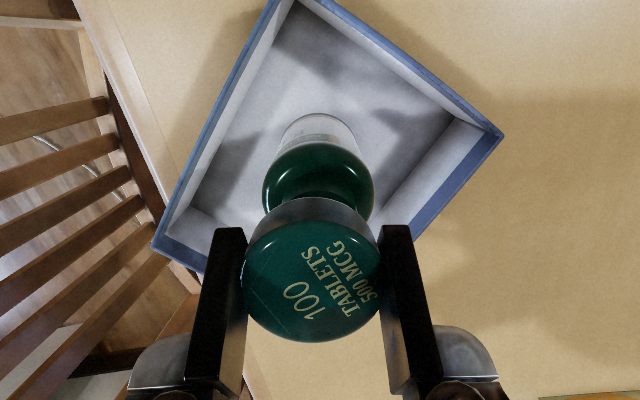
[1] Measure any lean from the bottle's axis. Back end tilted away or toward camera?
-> toward
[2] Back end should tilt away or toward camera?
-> away
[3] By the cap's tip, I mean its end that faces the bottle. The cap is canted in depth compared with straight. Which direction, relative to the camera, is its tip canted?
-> Away from the camera
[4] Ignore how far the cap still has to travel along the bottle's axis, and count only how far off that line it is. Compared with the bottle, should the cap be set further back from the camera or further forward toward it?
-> Further back
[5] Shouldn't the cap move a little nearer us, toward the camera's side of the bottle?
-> No
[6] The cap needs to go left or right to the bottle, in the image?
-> Right
